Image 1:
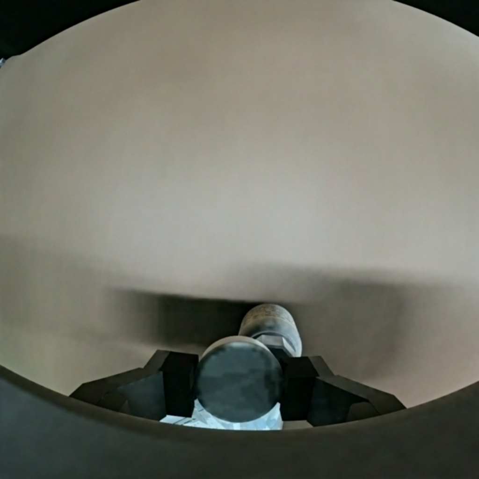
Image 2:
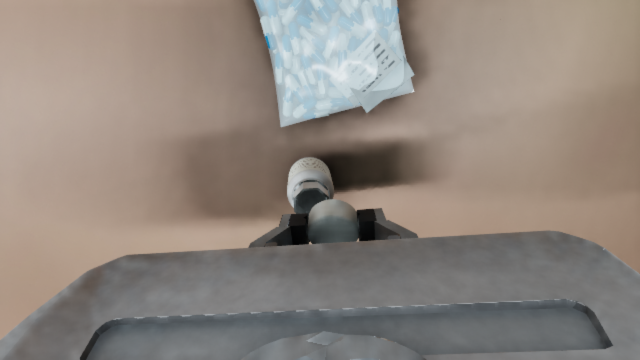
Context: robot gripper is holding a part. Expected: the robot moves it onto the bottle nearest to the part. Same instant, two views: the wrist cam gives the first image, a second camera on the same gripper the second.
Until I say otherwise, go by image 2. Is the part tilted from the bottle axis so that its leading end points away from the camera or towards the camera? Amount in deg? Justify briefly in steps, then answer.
If it were straight, the part would be seen about 29° from end-on
It's seen about 43° from end-on
Its rear end leans 43 - 29 = 14° away from the camera, so its leading end points towards the camera
=> towards, 14 degrees

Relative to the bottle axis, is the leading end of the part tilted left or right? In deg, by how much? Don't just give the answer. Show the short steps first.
Leading end at [333, 217]
10 mm back along its center line: [333, 229]
If it were straight, that would be at [334, 226]
The difference has a component of 2.3 px left
At about 1.74 px/mm, that's 2.3 / 1.74 = 1.3 mm
Its rear end leans asin(1.3 / 10) = 7° that way, so its leading end points right
=> right, 7 degrees

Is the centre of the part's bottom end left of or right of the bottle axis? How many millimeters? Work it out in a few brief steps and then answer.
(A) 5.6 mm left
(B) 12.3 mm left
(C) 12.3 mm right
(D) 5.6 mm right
Leading end at [333, 217], bottle at [311, 204]
Gap along the axis ≈ 13.1 mm
Pushed straight on, it lands at [331, 208]
Its miss has a component of 19.0 px right
Scale that way ≈ 1.55 px/mm
Offset = 19.0 / 1.55 = 12.3 mm
=> C

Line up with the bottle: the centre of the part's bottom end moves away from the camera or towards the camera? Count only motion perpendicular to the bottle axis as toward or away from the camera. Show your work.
Image 2: leading end at [333, 217], bottle at [311, 204]
Image 1: leading end at [237, 373], bottle at [269, 368]
Let g be the gap along the axis, d the offset away from image 2's camera, and s the offset to the right in image 2
s ≈ 12.2 mm
In image 2 it looks 9.0 mm out along the axis: 0.44 g + 0.9 d - 0.07 s = 9.0
In image 1 it looks 1.6 mm out along the axis: 0.49 g - 0.87 d - 0.07 s = 1.6
Solving: g = 13.1 mm, d = 4.6 mm
=> towards
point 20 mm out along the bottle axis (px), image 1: [270, 394]
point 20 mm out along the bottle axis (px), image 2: [312, 219]
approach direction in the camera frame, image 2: [-0.06, -0.36, 0.93]
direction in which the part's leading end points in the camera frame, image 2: [0.05, -0.58, 0.81]
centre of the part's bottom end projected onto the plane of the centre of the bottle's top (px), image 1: [240, 358]
